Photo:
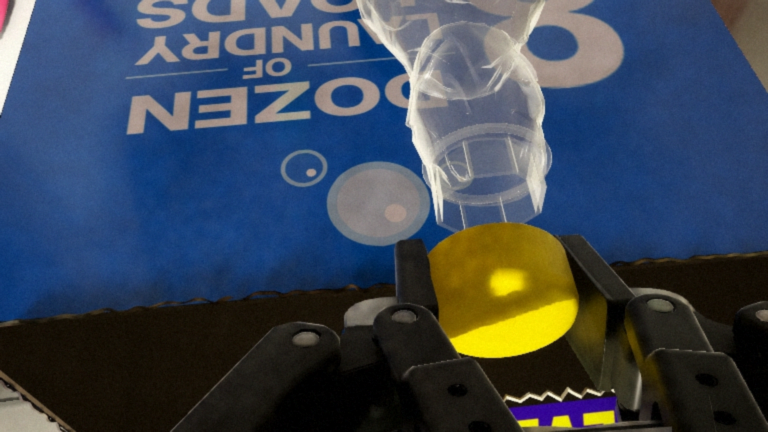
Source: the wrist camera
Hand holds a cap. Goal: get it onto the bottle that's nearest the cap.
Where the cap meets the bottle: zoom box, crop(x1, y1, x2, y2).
crop(380, 70, 640, 330)
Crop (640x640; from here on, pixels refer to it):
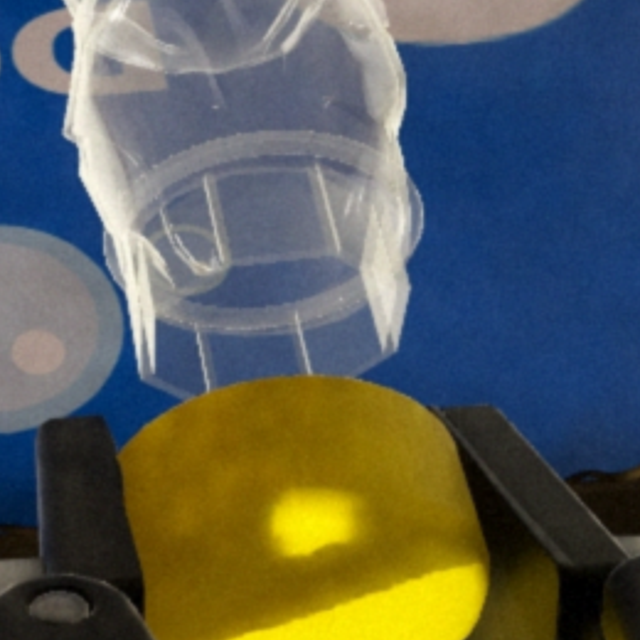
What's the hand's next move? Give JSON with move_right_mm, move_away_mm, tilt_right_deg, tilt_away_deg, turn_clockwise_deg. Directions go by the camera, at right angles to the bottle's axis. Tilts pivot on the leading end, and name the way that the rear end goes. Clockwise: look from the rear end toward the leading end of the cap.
{"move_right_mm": 2.7, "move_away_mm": 3.8, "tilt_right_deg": 0, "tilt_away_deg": 7, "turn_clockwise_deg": 0}
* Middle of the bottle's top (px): [272, 336]
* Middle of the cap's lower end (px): [278, 488]
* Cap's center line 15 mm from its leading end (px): [305, 616]
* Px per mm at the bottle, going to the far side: 5.3
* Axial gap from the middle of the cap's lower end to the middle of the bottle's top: 21 mm
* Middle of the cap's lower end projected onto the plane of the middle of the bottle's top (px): [243, 321]
